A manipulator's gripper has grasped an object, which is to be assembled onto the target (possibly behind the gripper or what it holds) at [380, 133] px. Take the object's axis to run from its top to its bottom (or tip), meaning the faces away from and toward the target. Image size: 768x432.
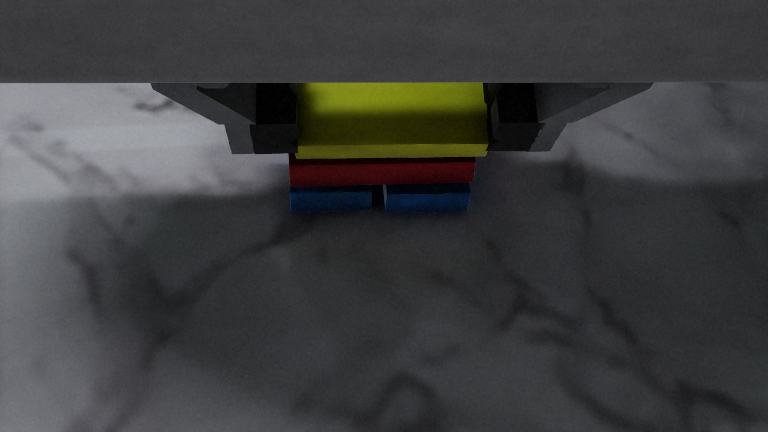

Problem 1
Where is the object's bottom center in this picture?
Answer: (389, 120)

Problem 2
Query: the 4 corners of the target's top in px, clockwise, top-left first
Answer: (286, 106), (465, 104), (478, 162), (287, 166)

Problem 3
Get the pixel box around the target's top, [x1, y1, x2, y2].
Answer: [286, 104, 478, 166]

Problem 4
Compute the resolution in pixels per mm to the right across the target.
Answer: 4.3

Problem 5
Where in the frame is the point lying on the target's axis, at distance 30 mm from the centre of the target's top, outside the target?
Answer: (388, 29)

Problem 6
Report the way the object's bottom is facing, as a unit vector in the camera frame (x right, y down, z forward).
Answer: [-0.07, 0.36, 0.93]

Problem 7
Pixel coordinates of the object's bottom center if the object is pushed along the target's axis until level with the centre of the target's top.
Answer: (388, 135)

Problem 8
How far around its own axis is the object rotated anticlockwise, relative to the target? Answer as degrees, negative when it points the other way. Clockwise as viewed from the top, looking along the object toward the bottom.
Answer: -1

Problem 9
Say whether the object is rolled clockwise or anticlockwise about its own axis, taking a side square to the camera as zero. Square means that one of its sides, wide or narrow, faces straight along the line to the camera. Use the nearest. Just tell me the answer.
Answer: anticlockwise

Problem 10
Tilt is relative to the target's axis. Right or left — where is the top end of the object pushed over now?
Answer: It is pushed over to the right.

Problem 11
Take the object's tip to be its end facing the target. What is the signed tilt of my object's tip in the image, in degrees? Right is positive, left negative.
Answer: -2°

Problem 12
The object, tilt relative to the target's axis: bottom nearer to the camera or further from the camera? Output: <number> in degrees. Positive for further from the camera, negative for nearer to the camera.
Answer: 19

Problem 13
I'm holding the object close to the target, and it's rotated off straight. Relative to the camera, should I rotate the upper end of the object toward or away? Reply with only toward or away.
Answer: away

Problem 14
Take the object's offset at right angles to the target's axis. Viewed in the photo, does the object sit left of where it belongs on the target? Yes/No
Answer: No

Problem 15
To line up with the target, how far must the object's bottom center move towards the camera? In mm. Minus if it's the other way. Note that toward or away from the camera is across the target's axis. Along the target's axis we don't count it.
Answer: 0

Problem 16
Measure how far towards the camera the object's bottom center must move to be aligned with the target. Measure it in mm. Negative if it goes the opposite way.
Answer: 0

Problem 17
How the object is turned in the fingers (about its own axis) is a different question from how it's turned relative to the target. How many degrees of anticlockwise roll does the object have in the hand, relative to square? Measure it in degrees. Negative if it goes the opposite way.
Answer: 0
